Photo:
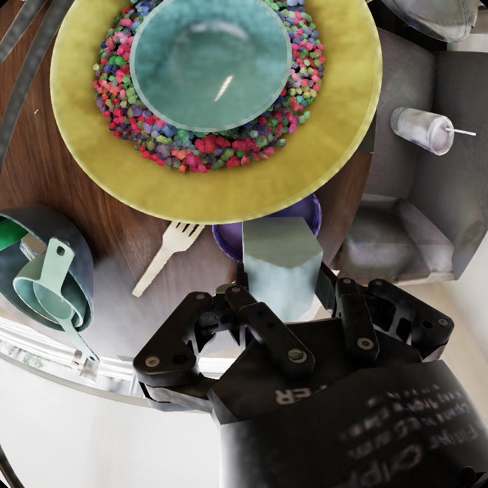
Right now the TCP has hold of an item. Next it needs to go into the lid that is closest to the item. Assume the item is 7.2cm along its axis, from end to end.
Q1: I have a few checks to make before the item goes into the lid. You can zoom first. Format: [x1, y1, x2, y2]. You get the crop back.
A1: [120, 120, 370, 370]
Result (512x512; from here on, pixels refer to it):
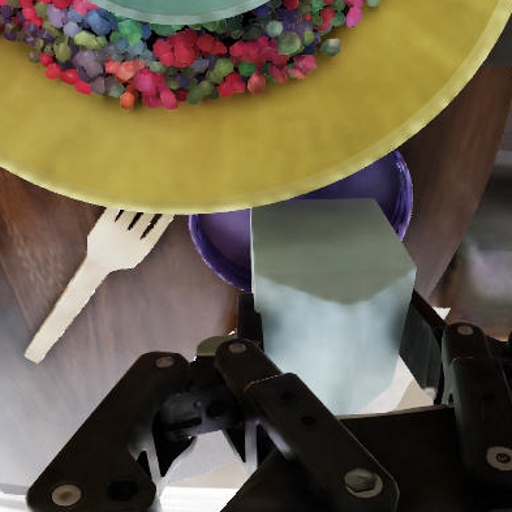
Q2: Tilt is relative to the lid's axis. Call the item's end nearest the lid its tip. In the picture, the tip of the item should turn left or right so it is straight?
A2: right
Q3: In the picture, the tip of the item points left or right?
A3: left
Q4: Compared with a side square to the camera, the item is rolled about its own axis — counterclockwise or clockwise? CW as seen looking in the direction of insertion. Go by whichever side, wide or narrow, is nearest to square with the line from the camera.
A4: Clockwise
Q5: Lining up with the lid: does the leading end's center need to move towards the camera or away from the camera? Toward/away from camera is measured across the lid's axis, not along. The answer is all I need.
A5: Towards
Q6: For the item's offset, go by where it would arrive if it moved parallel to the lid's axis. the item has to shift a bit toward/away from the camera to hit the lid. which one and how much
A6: toward, 17 mm
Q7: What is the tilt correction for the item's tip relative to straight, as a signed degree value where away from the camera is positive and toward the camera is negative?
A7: -7°
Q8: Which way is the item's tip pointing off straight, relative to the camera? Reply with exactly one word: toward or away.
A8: away
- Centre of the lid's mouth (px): [302, 216]
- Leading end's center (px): [310, 254]
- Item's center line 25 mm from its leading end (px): [320, 287]
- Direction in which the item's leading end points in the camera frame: [-0.04, -0.49, 0.87]
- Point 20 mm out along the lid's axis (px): [308, 245]
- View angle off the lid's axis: 34°
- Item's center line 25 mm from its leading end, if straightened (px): [318, 293]
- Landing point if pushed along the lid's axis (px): [309, 248]
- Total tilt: 8°
